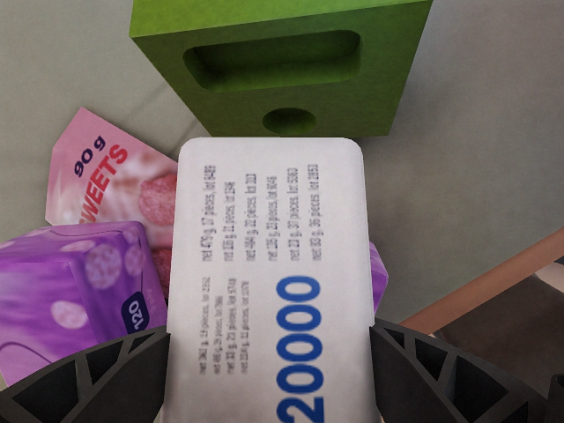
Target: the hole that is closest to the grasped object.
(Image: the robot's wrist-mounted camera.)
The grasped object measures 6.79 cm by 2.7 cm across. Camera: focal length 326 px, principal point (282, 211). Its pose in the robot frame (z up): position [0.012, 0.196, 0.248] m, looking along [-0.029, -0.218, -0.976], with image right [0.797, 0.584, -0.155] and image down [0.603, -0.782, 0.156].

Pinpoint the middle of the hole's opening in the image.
(273, 65)

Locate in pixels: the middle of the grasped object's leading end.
(271, 145)

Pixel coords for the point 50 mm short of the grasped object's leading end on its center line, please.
(271, 275)

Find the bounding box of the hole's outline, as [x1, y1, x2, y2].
[184, 30, 362, 92]

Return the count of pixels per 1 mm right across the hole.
2.5

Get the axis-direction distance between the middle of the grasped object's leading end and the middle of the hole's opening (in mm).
33.5 mm

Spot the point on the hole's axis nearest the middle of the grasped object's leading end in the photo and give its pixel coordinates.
(271, 141)

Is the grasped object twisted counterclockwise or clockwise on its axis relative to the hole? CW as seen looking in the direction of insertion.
clockwise

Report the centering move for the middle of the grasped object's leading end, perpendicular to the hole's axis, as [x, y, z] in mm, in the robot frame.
[-0.3, 1.6, 3.5]

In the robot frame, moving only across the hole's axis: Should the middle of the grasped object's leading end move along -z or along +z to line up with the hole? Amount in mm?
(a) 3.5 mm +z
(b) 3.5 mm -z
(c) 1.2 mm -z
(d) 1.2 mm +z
a

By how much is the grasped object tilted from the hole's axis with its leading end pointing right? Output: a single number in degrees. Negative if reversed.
-1

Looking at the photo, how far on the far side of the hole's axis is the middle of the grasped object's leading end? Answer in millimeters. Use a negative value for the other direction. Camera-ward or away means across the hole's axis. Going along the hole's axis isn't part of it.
+3.8

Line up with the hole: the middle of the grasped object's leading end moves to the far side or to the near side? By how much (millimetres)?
near side, 3.8 mm

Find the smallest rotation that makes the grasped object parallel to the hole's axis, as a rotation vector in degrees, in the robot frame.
[0, 0, -1]
